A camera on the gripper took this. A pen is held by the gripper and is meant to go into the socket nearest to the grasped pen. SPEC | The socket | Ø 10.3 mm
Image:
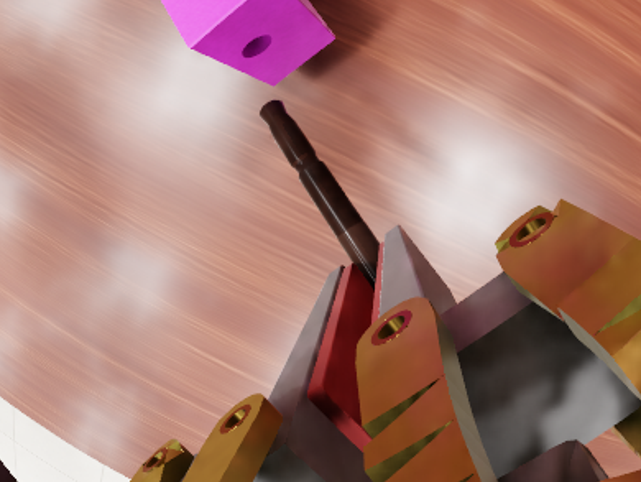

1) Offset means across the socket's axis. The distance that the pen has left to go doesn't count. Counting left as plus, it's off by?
7 mm
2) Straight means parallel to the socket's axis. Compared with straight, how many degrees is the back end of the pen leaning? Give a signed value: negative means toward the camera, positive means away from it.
-8°
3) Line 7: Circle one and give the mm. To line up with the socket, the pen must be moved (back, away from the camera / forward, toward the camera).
Forward, toward the camera, 6 mm
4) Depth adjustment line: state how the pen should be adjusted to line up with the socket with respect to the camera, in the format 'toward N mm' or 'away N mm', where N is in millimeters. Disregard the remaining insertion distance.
toward 6 mm
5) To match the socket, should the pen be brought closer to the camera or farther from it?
Closer
